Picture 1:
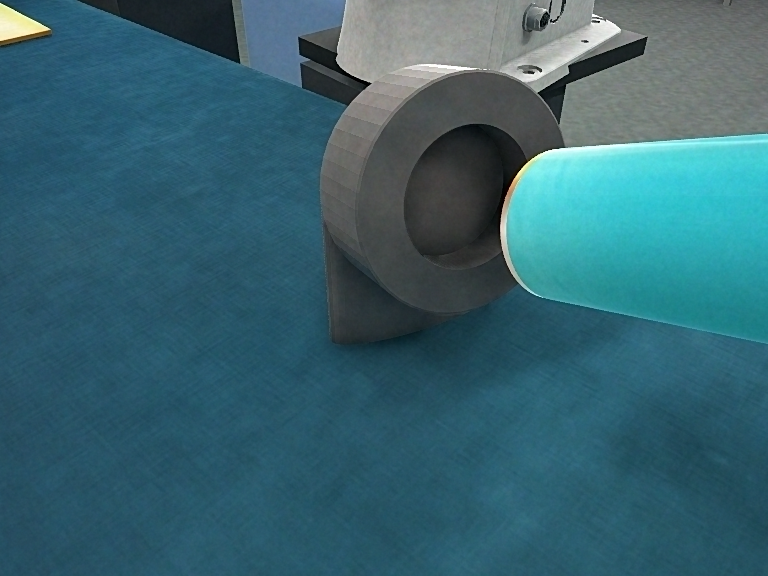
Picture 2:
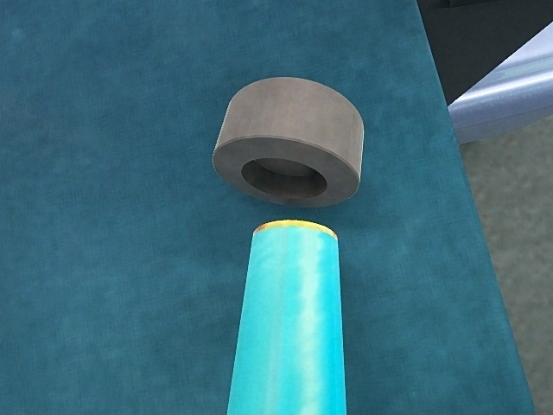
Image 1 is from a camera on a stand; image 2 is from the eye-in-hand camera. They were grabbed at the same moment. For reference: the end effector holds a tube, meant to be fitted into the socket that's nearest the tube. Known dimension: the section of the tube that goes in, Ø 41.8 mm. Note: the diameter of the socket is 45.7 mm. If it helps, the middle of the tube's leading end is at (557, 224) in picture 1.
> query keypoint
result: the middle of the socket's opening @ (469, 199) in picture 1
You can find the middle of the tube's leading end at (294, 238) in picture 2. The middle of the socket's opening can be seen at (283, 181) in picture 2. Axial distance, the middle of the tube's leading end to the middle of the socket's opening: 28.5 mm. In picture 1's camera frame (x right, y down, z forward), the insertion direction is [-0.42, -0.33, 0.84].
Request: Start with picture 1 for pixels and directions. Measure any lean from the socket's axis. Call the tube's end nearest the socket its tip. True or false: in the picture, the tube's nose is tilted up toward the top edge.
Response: False
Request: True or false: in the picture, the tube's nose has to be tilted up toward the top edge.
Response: True
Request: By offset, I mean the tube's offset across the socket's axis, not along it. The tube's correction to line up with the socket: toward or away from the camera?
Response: Toward
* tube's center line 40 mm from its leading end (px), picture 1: (683, 233)
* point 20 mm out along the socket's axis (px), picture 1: (507, 215)
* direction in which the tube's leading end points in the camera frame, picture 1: [-0.49, -0.13, 0.86]
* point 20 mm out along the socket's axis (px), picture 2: (276, 217)
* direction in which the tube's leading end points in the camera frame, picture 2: [0.08, -0.86, 0.49]
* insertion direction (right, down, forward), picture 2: [0.19, -0.93, 0.32]
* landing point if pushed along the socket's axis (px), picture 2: (303, 187)
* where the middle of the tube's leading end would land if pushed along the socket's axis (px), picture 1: (499, 201)
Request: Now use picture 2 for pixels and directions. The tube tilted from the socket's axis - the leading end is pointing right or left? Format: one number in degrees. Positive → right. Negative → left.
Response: -6
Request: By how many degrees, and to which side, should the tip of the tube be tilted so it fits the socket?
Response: 6° to the right
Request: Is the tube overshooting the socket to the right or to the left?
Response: right
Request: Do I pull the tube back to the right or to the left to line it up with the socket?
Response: left
